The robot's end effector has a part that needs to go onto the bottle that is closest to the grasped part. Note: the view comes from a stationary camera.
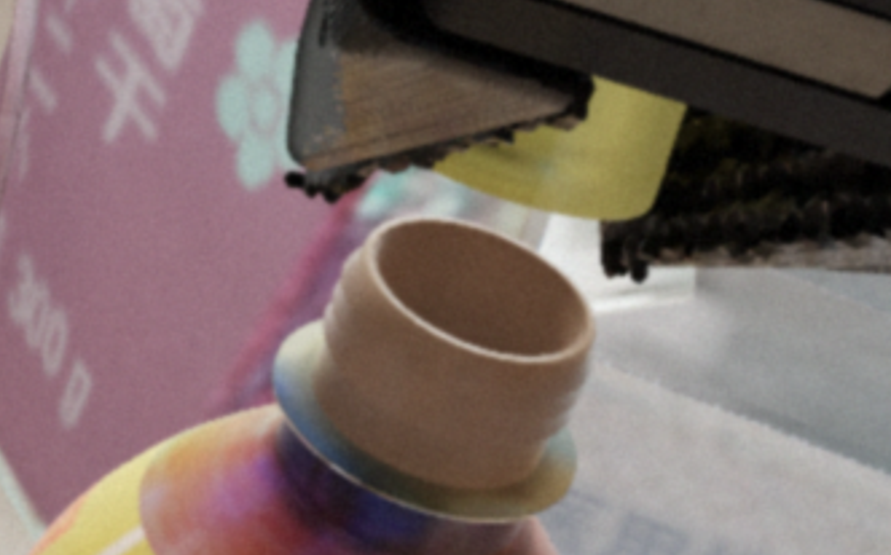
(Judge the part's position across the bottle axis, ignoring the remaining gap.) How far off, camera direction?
16.8 mm too close to the camera.
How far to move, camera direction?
16.8 mm away from the camera.
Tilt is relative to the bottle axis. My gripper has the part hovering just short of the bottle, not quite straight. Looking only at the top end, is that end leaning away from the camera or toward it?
Away from the camera.
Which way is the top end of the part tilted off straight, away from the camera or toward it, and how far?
Away from the camera, 12 degrees
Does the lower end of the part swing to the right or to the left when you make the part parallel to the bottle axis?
Left
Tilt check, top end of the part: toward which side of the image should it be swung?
Right
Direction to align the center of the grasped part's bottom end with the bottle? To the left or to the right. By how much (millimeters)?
Right, 3.7 mm
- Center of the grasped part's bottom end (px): (498, 151)
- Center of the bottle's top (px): (480, 289)
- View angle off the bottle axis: 60 degrees
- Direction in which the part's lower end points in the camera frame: [-0.32, 0.89, 0.32]
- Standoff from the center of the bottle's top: 24.3 mm
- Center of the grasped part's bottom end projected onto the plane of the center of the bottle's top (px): (412, 354)
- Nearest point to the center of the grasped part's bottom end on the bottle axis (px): (566, 91)
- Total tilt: 13 degrees
